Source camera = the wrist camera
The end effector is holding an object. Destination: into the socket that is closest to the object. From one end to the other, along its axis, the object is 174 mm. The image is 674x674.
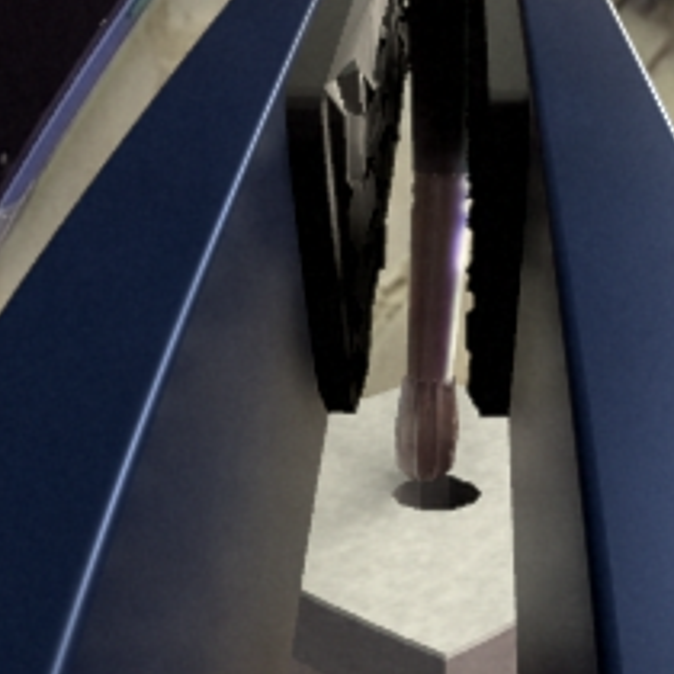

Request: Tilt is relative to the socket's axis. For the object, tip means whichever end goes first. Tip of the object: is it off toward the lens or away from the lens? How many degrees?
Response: Toward the lens, 3°
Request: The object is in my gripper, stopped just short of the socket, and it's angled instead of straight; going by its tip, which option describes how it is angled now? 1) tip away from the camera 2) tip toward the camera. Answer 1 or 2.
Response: 2
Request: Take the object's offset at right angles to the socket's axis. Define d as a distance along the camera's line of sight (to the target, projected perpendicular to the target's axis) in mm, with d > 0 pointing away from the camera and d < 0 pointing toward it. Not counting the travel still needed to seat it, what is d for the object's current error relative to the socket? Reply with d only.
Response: 2.1
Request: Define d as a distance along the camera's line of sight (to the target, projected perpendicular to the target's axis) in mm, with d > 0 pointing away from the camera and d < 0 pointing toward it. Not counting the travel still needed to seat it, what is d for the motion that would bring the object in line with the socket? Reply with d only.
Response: -2.1
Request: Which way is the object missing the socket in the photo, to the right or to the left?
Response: It's missing it to the left.
